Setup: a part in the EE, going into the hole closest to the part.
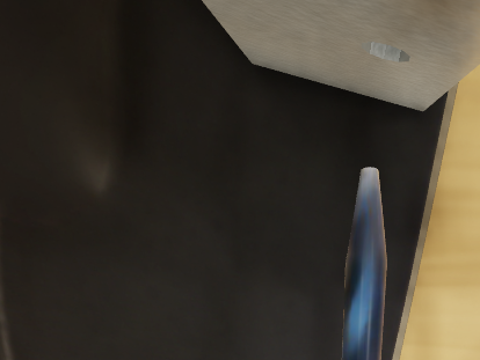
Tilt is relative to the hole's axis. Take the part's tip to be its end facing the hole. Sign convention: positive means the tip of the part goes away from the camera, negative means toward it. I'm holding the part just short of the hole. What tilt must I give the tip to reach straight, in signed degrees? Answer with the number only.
-17
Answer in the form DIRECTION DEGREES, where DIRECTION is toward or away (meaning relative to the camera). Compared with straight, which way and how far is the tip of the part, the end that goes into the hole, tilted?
away 17
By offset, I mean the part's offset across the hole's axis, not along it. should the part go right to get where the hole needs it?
no
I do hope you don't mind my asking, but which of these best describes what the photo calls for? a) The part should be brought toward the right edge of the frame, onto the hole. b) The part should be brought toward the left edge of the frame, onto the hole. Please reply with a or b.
b
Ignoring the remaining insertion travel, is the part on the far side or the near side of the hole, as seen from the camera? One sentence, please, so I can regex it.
It is on the near side.
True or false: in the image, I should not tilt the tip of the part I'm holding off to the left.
True
